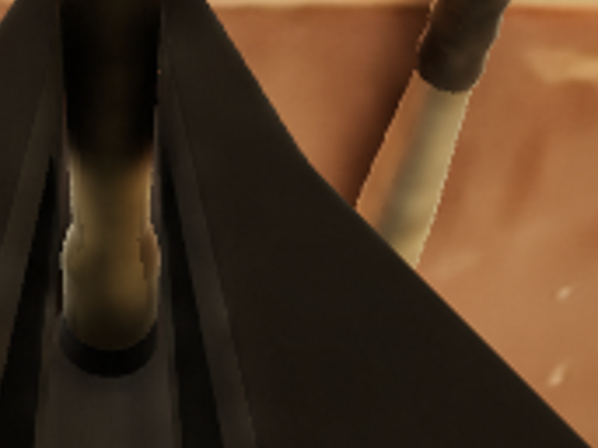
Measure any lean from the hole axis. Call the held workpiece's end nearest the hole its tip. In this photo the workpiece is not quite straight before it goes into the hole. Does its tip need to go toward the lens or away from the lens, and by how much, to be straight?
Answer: Toward the lens, 4°

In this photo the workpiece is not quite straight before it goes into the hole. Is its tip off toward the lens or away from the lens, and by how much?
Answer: Away from the lens, 4°

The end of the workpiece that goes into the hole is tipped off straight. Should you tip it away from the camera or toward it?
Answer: toward

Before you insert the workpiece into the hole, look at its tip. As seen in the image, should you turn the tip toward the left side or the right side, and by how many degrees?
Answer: The left side, 6 degrees

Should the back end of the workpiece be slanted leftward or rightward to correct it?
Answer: It should be slanted rightward.

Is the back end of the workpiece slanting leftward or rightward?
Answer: It slants leftward.
